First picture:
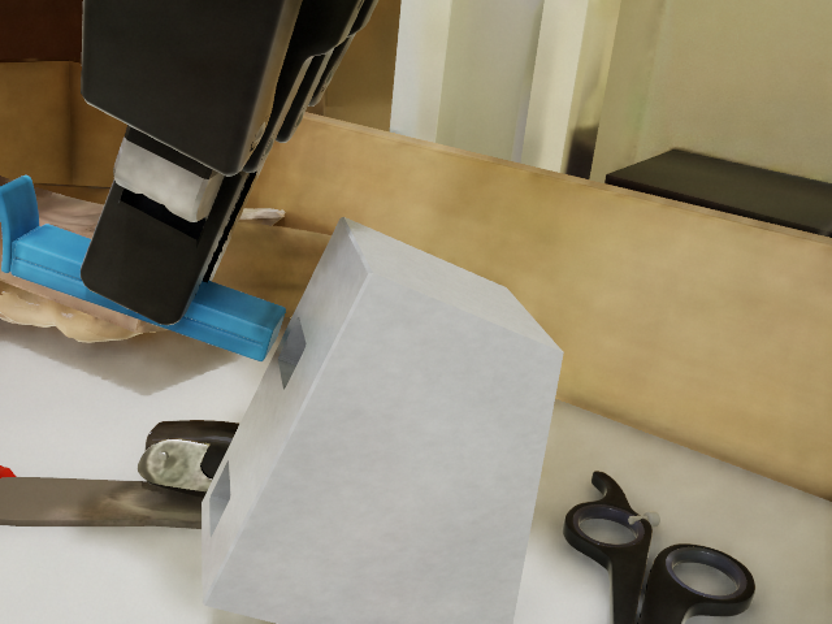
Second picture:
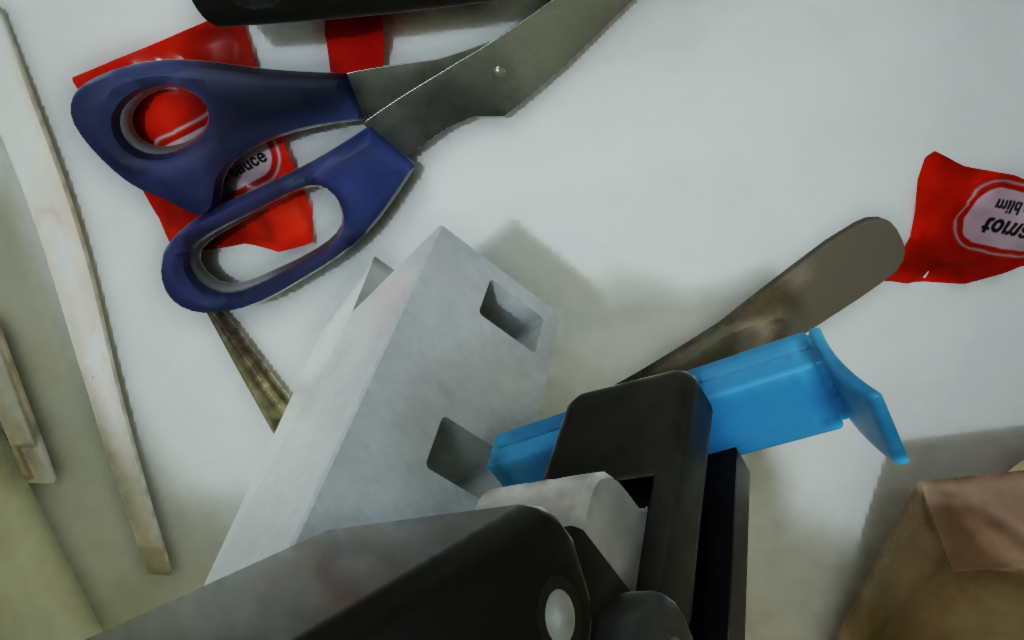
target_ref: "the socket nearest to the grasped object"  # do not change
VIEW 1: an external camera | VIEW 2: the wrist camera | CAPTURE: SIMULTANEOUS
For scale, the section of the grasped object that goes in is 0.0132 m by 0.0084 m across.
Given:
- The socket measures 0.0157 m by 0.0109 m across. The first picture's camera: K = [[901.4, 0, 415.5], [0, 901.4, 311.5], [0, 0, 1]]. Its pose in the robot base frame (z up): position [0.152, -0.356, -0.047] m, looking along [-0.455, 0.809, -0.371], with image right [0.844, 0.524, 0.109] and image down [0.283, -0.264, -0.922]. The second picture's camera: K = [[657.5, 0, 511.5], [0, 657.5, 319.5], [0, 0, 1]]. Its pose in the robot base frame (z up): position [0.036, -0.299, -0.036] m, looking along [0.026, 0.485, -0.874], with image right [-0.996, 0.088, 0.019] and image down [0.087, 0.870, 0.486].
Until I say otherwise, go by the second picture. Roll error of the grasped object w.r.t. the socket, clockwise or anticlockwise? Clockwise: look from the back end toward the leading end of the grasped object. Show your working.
Across its leading end, its midline runs from [489, 449] to [528, 497]
Matched to the socket, that would run from [489, 453] to [529, 493]
So it's rolled about 7° clockwise
Answer: clockwise
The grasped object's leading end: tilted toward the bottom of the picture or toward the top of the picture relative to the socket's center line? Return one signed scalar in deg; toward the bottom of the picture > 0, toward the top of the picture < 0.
-8
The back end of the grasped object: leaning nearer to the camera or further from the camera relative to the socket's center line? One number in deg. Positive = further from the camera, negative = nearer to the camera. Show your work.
If it were straight, the grasped object would be seen about 43° from end-on
It's seen about 59° from end-on
Its back end leans 59 - 43 = 16° further from the camera, so its leading end points nearer to the camera
Answer: 16
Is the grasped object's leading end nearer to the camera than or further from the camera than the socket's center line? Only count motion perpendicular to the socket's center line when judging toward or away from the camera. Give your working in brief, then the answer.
The second picture: leading end at [509, 474], socket at [469, 461]
The first picture: leading end at [275, 334], socket at [291, 352]
Let g be the gap along the axis, d the offset away from the second picture's camera, and s the offset downward in the second picture
s ≈ 5.2 mm
In the second picture it looks 5.4 mm out along the axis: 0.64 g + 0.77 d - 0.03 s = 5.4
In the first picture it looks 4.5 mm out along the axis: 0.97 g + 0.22 d + 0.12 s = 4.5
Solving: g = 2.9 mm, d = 4.8 mm
Answer: further
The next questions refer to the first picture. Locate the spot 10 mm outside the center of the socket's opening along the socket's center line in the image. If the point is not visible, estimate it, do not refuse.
[246, 335]
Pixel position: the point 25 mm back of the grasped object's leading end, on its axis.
[163, 294]
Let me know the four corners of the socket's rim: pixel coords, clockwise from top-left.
[298, 315], [306, 345], [283, 391], [277, 358]
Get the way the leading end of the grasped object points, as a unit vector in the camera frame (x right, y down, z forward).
[0.94, 0.34, 0.05]
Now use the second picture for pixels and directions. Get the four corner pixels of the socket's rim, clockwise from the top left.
[442, 414], [509, 456], [496, 508], [424, 466]
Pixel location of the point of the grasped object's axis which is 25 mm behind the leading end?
[636, 436]
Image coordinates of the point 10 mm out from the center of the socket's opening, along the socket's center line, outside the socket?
[503, 443]
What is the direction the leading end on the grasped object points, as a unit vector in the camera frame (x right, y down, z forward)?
[-0.83, 0.34, 0.44]
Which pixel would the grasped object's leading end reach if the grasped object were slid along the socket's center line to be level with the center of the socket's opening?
[500, 478]
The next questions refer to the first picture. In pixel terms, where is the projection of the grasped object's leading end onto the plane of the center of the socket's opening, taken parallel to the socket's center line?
[287, 339]
